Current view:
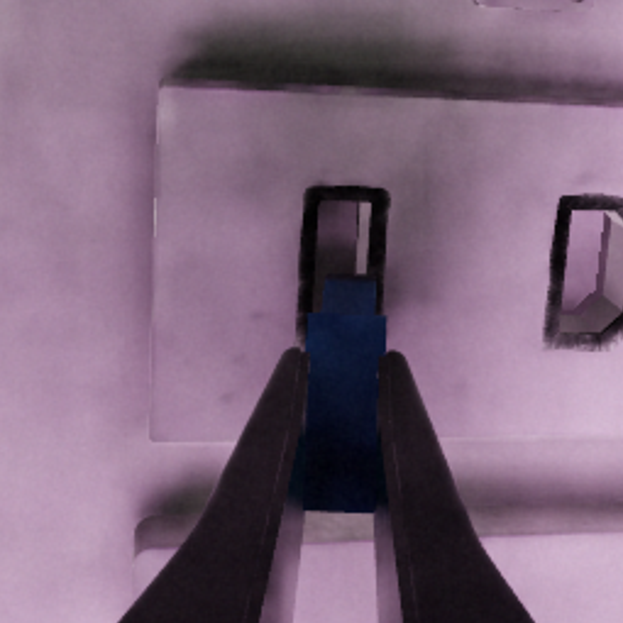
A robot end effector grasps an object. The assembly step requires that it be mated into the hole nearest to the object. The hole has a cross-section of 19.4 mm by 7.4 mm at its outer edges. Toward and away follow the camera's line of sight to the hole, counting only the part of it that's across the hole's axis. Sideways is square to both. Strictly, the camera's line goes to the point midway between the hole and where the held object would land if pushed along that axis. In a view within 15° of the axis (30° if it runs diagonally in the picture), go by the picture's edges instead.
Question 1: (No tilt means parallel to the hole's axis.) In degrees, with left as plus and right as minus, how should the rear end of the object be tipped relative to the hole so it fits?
-16°
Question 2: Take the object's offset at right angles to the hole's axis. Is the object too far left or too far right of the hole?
left
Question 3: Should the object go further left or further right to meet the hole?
right
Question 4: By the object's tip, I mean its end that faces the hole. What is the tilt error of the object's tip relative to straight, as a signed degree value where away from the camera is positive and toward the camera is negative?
-8°
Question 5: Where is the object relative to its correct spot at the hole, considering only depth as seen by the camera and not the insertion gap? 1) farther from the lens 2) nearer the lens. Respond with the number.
1
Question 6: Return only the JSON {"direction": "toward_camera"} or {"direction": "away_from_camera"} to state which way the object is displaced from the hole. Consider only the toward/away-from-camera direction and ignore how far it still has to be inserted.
{"direction": "away_from_camera"}
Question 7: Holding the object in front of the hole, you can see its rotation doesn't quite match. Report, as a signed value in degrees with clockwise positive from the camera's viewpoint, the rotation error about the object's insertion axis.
-3 degrees
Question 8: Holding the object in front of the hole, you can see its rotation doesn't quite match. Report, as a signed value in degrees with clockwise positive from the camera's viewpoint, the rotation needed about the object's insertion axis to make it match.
+3 degrees
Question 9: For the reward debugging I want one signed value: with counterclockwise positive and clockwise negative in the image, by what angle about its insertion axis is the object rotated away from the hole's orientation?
3°
